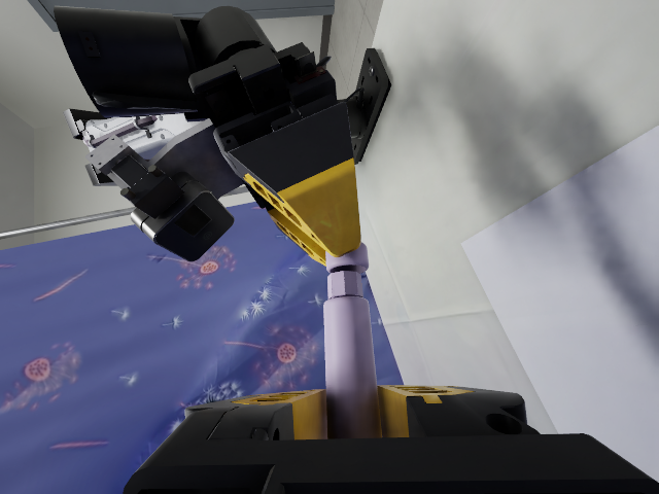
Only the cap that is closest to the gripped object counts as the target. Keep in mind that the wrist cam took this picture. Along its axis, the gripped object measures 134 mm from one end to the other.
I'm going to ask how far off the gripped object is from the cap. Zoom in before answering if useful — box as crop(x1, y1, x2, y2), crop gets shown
crop(240, 230, 430, 420)
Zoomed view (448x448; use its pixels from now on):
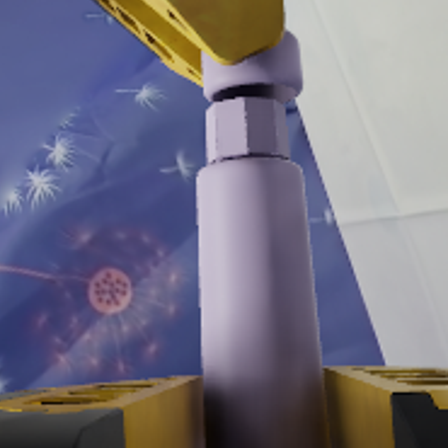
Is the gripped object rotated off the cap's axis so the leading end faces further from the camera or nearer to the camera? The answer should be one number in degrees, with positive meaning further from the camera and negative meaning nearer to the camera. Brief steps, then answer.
If it were straight, the gripped object would be seen about 74° from end-on
It's seen about 73° from end-on
Its tail end leans 74 - 73 = 1° nearer to the camera, so its leading end points further from the camera
=> 1
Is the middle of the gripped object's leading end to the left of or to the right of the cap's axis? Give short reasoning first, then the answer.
Leading end at (245, 109), cap at (254, 96)
Gap along the axis ≈ 2.8 mm
Pushed straight in, it lands at (244, 96)
Its miss has a component of 9.8 px to the left
Scale that way ≈ 4.67 px/mm
Offset = 9.8 / 4.67 = 2.1 mm
=> left
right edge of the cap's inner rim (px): (297, 93)
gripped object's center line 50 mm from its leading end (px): (262, 376)
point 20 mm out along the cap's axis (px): (261, 191)
